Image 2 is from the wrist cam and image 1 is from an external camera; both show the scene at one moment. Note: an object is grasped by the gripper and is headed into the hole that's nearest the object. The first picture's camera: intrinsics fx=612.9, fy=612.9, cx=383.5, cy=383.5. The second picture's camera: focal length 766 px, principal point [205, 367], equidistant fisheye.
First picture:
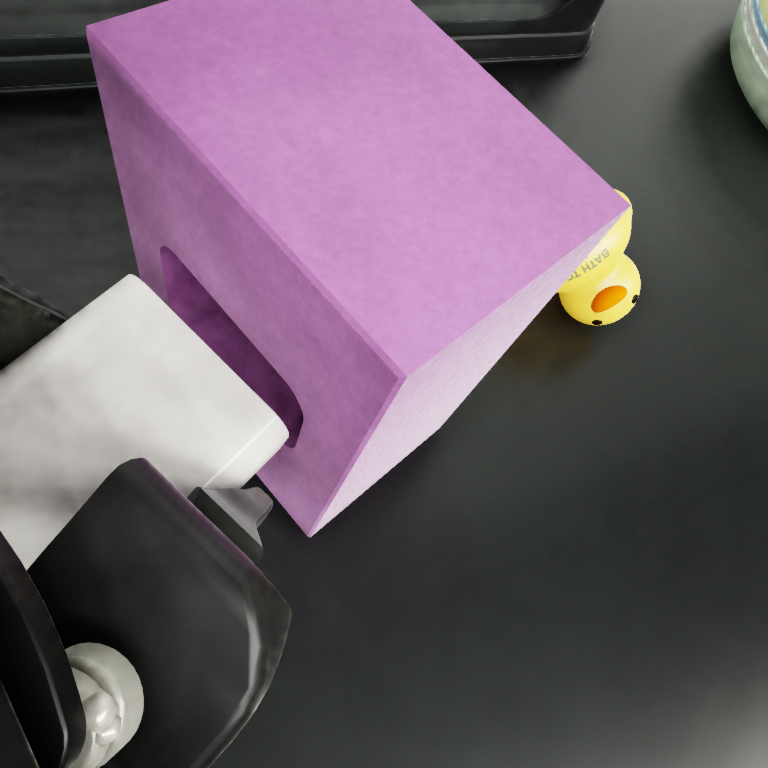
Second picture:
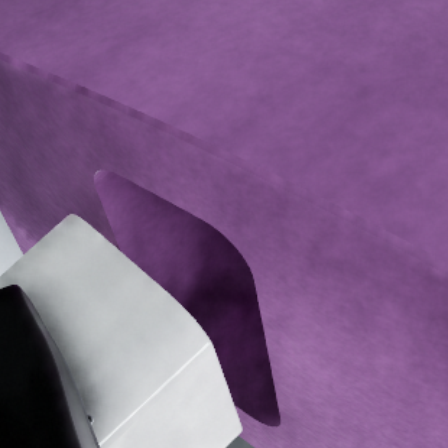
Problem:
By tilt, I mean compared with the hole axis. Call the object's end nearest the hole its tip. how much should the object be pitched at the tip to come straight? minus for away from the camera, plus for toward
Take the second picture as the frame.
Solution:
-9°

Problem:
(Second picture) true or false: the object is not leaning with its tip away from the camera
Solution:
true

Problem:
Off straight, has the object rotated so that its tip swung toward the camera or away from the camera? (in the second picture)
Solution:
Toward the camera
